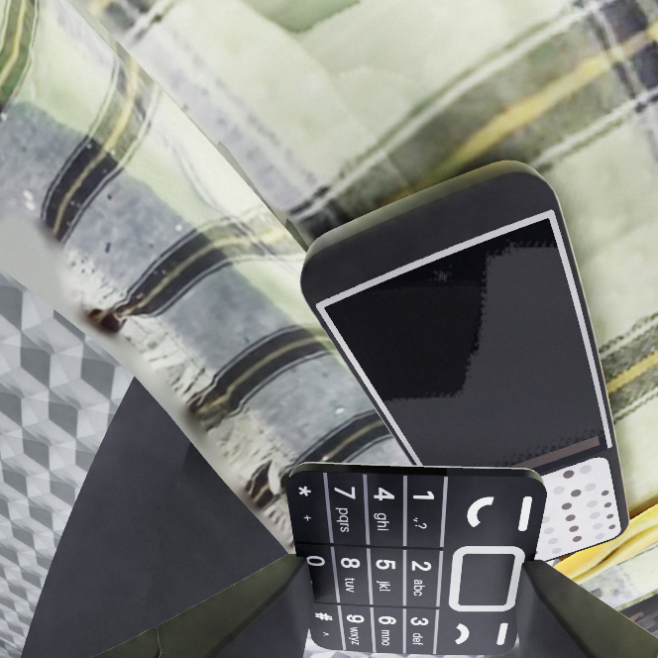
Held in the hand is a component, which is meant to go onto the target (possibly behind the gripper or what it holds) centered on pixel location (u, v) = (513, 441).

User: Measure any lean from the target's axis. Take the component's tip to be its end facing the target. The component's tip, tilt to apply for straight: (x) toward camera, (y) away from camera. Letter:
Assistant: x

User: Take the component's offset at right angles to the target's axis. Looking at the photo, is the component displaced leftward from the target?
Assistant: Yes

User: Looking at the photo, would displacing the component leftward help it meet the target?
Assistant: No

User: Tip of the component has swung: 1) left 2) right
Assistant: 2

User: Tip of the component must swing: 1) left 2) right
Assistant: 1

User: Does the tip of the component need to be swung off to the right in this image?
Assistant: No.

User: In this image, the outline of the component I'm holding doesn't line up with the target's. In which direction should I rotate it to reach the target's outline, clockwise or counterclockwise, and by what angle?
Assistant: Counterclockwise, 24.6°.

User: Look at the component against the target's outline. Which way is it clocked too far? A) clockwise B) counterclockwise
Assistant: A

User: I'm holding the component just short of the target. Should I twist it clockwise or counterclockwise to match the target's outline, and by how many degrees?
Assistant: Counterclockwise, 24.6 degrees.

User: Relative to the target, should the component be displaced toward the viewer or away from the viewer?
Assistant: Away from the viewer

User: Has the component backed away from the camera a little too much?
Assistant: No
